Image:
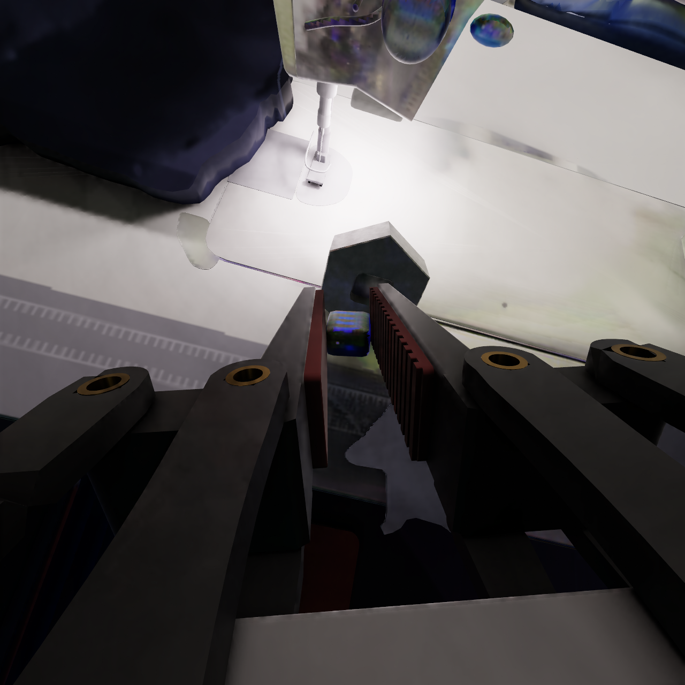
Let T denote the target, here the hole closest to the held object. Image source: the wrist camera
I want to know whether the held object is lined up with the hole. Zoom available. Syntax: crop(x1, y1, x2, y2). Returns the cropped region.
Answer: crop(270, 210, 420, 360)
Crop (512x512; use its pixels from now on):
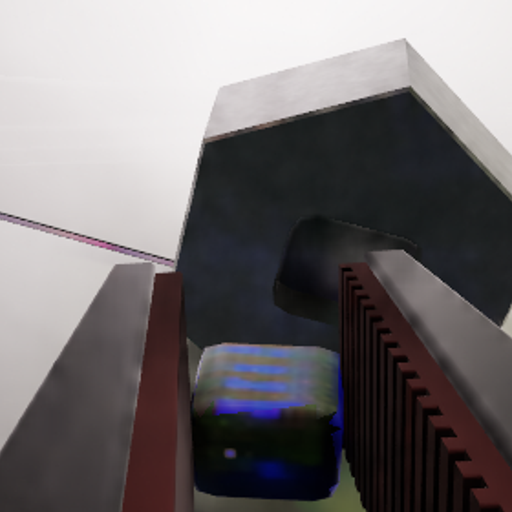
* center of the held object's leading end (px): (271, 387)
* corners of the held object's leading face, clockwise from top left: (199, 336), (345, 342), (340, 436), (202, 430)
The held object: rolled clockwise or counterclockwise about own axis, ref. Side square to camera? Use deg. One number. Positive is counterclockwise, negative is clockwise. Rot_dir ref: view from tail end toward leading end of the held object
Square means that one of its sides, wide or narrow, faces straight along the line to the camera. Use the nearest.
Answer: 4.9
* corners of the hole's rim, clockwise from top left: (296, 209), (429, 244), (392, 340), (266, 308)
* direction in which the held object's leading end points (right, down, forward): [0.08, -0.61, 0.79]
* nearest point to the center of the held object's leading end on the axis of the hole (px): (342, 441)
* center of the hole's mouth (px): (346, 277)
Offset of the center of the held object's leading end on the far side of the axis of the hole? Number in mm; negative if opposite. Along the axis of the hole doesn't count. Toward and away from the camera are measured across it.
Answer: -7.1
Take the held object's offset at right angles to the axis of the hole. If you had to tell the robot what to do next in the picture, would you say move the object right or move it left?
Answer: I'd say move it right.
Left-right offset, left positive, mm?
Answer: 9.0 mm
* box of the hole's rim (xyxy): [266, 209, 429, 340]
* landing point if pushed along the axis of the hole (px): (290, 231)
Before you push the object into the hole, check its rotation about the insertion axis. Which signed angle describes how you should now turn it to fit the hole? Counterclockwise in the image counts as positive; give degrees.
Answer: -14.0°
